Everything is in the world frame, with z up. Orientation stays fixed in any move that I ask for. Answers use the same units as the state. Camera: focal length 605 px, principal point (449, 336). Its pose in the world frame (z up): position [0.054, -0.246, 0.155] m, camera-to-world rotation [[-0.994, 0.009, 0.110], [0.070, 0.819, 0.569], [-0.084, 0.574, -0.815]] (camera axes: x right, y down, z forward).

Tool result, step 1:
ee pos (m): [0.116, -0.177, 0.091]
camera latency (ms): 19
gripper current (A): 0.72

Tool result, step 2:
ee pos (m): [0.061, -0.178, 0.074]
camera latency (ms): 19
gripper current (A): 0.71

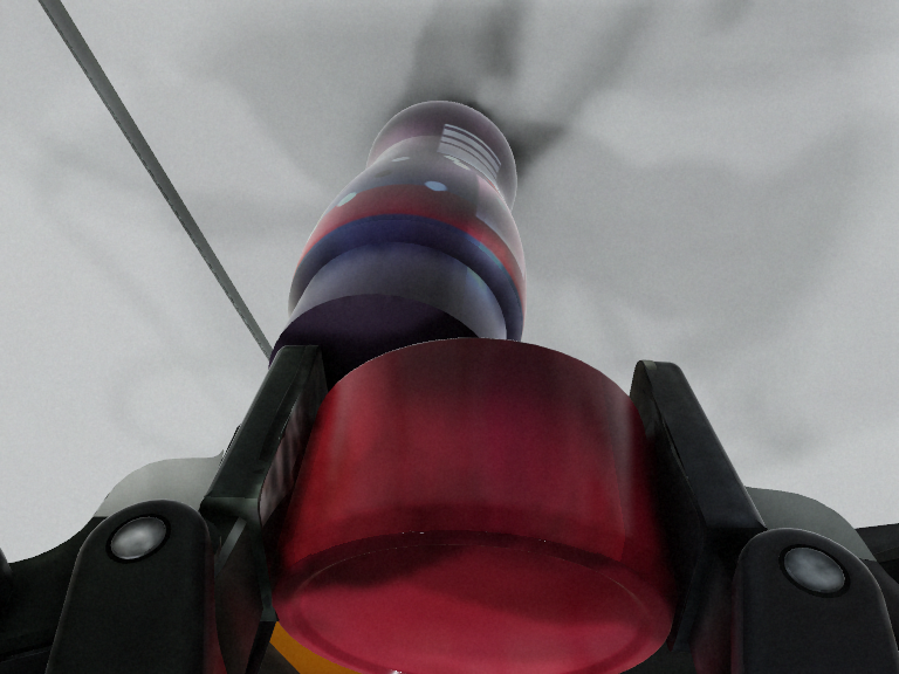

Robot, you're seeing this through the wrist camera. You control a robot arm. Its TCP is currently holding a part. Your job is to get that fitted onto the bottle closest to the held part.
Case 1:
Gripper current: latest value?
0.71 A
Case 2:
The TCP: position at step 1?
[0.116, -0.177, 0.091]
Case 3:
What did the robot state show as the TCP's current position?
[0.061, -0.178, 0.074]
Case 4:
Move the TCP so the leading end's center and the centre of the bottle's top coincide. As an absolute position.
[0.077, -0.180, 0.063]
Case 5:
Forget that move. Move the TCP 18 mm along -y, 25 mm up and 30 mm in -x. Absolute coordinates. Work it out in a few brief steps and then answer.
Now at [0.061, -0.178, 0.074]
Move by [-0.030, -0.018, 0.025]
x: 0.061 - 0.030 = 0.031
y: -0.178 - 0.018 = -0.196
z: 0.074 + 0.025 = 0.099
=> [0.031, -0.196, 0.099]
